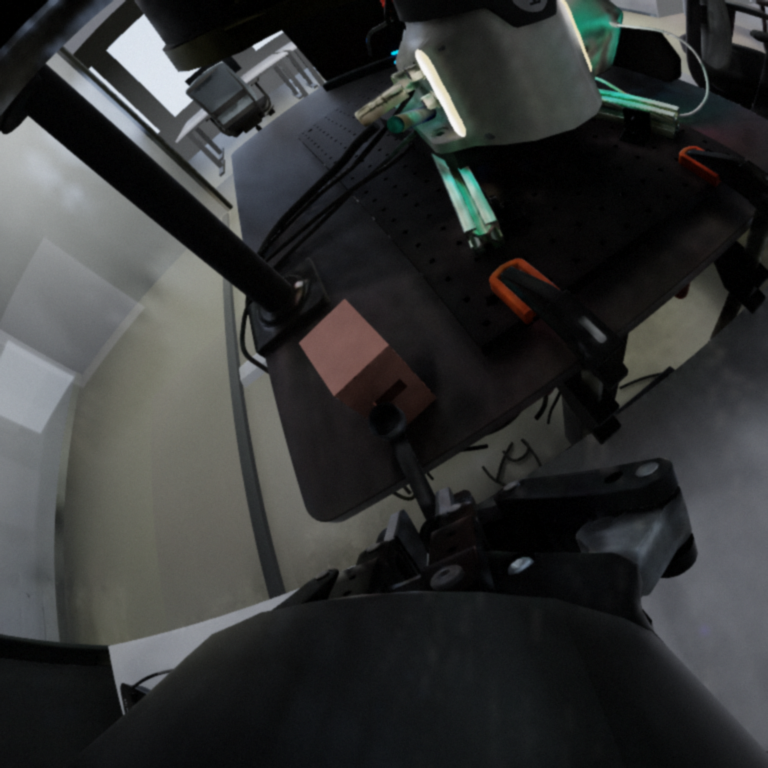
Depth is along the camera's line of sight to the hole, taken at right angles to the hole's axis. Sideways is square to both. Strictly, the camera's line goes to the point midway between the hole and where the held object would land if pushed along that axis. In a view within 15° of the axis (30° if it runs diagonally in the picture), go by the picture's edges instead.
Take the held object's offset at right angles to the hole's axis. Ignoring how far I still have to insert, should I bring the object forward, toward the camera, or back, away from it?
I should bring it back.
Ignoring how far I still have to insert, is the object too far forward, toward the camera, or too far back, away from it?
It's too far forward.
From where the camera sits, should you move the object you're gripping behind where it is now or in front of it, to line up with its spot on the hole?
Behind
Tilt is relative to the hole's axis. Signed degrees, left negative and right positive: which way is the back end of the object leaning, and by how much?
-10°
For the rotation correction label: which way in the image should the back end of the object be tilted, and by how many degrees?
Right, 10°
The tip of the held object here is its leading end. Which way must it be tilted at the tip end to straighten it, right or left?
left
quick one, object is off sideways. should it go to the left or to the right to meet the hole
to the right
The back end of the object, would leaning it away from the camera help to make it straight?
No
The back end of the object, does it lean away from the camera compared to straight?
Yes
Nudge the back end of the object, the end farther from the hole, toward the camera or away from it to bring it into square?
Toward the camera
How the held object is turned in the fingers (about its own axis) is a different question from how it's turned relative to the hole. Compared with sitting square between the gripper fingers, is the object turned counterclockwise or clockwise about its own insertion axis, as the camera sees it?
Counterclockwise
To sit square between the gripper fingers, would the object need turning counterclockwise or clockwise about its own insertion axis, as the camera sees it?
Clockwise
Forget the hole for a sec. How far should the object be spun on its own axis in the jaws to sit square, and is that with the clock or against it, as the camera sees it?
9 degrees with the clock
